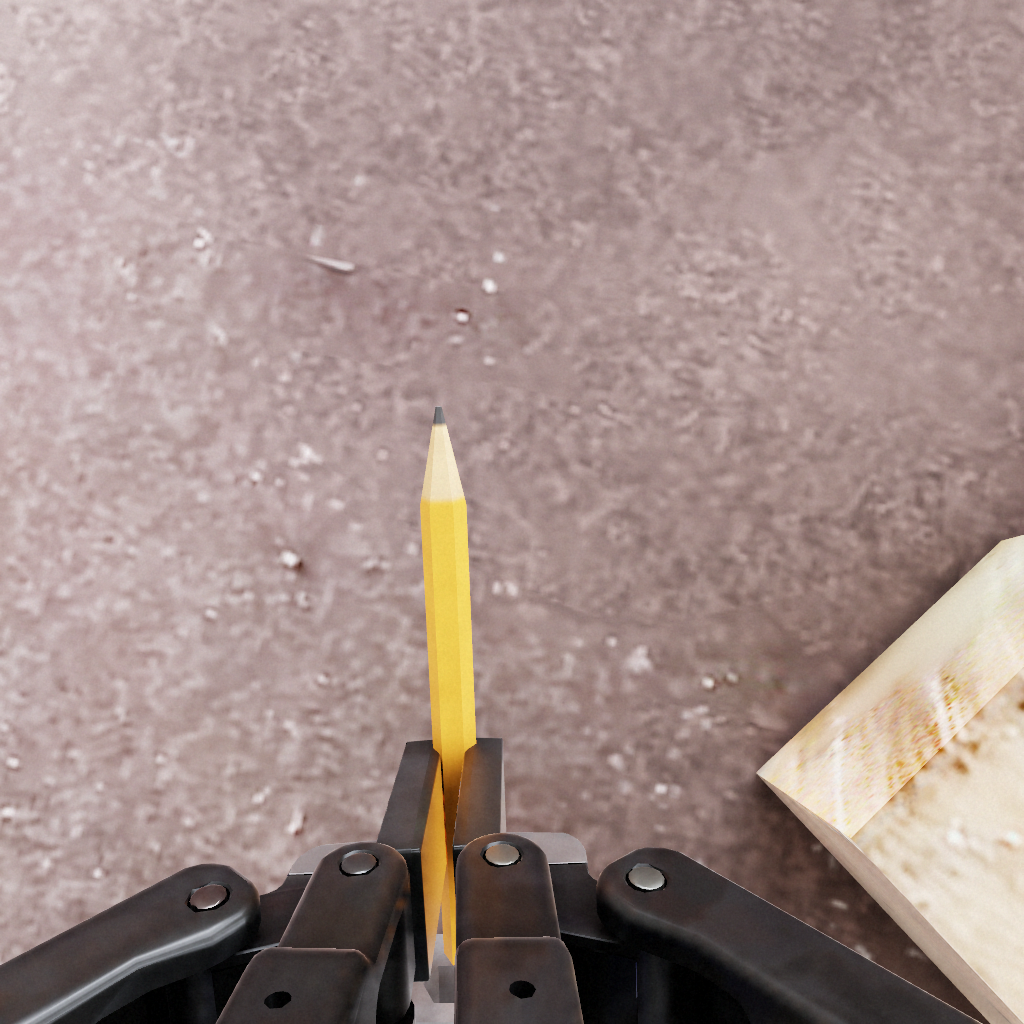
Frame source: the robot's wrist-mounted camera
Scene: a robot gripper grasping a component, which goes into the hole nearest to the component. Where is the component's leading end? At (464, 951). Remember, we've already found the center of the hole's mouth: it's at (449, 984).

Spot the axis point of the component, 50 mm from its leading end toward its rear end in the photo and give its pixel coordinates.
(452, 708)
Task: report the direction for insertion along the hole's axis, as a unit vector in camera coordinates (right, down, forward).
[0.01, 0.97, 0.24]
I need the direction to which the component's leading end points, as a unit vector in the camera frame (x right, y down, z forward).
[0.03, 0.98, 0.21]
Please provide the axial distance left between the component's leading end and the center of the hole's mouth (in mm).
5 mm
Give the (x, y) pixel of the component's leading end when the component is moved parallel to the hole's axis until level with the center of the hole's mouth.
(465, 975)
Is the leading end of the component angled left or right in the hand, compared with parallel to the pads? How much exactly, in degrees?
0 degrees
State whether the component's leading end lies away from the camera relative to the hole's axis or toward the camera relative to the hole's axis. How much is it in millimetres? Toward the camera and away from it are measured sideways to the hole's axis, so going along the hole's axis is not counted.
away, 2 mm
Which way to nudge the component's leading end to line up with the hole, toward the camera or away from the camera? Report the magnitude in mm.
toward, 2 mm
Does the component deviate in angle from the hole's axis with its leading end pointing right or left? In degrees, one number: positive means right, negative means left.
1
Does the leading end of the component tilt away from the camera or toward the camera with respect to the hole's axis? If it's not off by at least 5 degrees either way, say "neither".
neither
